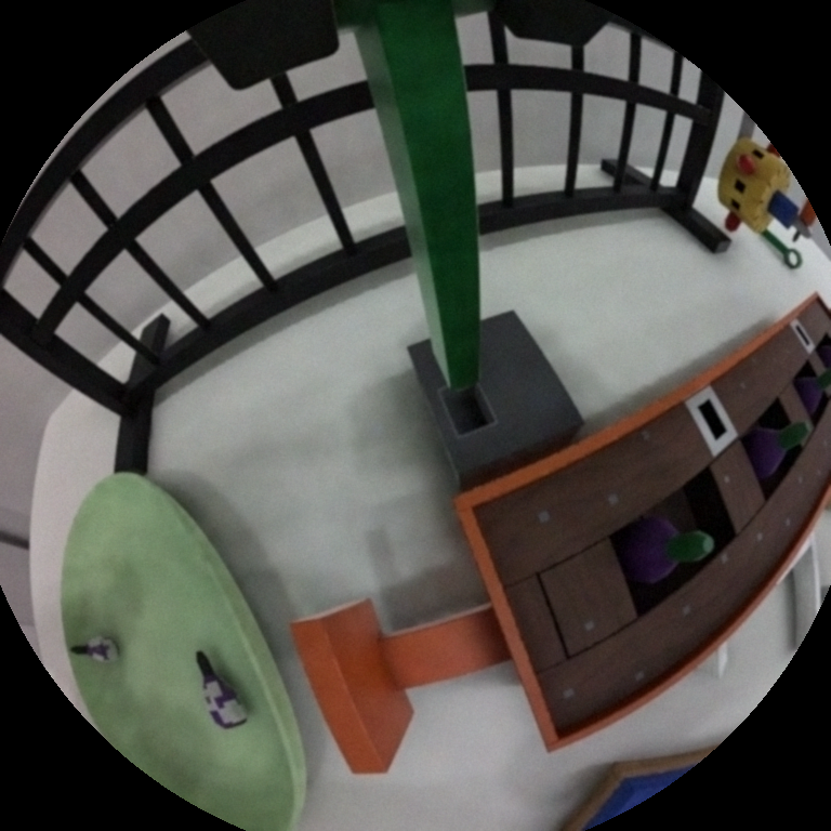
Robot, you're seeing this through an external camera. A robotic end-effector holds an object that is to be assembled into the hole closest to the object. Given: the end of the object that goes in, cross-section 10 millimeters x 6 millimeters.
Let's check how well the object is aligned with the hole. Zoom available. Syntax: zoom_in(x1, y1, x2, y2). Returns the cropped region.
zoom_in(290, 270, 590, 570)
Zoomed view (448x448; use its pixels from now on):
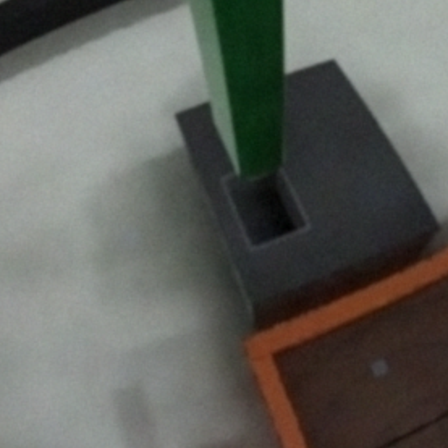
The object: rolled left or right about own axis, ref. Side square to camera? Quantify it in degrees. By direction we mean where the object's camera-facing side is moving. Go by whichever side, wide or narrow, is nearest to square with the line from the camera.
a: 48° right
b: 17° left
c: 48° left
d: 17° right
d
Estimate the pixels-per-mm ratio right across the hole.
5.5
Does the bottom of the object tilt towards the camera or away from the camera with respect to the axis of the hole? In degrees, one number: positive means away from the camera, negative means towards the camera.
-1
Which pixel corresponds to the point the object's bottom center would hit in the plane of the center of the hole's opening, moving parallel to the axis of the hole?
[257, 221]
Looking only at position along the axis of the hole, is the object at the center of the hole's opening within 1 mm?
No
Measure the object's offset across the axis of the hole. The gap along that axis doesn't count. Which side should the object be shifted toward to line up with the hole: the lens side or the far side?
the far side
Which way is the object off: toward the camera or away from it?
Toward the camera, 3.7 mm.
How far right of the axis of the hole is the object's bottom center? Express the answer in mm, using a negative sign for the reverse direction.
-1.6
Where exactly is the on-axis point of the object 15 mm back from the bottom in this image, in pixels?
[243, 92]
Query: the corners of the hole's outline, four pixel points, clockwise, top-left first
[223, 180], [275, 160], [307, 226], [251, 247]
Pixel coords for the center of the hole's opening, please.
[264, 202]
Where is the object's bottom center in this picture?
[250, 161]
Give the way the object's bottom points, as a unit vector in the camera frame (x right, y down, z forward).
[0.17, 0.42, 0.89]
